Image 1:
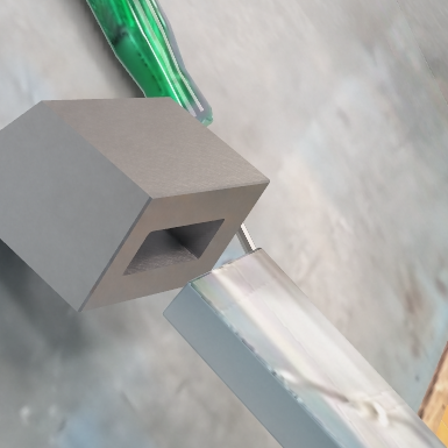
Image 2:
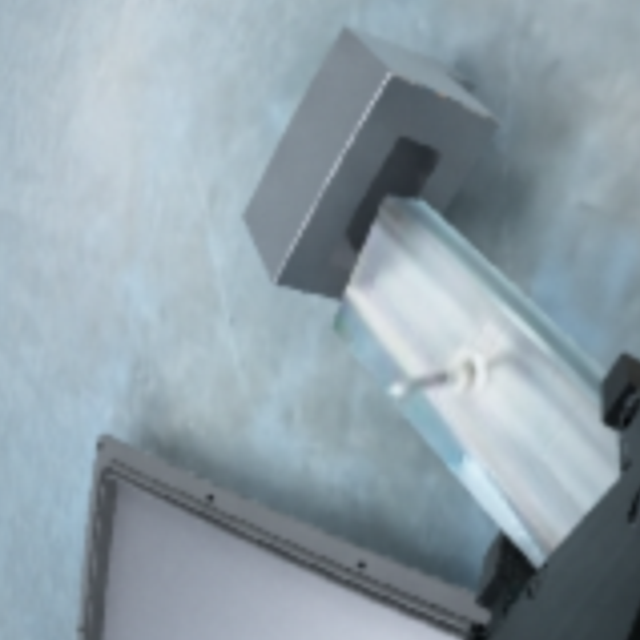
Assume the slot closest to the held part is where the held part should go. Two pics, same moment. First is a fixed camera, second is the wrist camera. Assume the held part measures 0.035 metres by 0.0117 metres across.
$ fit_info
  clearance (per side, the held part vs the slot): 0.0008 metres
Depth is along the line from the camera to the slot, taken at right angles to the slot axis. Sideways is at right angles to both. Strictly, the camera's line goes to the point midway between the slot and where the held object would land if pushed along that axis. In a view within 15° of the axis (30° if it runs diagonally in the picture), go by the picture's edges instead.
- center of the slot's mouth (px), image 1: (175, 246)
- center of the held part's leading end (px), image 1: (210, 276)
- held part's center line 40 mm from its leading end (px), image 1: (329, 407)
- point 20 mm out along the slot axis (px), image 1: (235, 299)
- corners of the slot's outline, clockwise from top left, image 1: (149, 231), (225, 218), (198, 259), (121, 276)
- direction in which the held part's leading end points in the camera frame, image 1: [-0.63, -0.70, 0.32]
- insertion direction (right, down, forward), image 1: [-0.68, -0.61, 0.42]
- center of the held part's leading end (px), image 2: (374, 263)
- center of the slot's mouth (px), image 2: (384, 208)
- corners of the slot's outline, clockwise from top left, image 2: (400, 134), (444, 153), (370, 275), (326, 263)
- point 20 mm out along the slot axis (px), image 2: (413, 249)
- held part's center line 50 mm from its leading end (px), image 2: (495, 392)
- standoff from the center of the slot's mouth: 15 mm
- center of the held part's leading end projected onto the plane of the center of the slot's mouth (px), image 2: (355, 232)
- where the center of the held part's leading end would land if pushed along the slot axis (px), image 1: (165, 237)
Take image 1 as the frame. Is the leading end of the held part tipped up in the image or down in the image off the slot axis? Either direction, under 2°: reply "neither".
up
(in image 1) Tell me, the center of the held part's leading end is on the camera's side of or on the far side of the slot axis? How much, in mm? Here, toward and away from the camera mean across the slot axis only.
camera's side, 9 mm
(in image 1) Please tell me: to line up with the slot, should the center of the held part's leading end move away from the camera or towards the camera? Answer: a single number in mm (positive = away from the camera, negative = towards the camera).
+9
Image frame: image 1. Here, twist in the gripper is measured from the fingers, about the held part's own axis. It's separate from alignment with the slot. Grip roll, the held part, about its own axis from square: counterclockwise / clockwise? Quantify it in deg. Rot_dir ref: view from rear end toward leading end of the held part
counterclockwise, 5.8°
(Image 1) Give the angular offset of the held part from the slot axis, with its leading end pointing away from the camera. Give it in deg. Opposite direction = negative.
-5.9
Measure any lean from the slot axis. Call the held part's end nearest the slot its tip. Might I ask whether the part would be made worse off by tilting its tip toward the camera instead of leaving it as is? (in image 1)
Yes
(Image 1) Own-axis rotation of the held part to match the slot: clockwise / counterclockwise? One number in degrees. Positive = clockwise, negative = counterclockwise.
+5.6
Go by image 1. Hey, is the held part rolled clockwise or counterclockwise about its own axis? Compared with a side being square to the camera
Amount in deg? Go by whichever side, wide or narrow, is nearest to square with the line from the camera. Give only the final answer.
counterclockwise, 31.3°
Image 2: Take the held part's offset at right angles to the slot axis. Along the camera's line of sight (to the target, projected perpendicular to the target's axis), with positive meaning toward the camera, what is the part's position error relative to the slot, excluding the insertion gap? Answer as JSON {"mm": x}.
{"mm": -1}
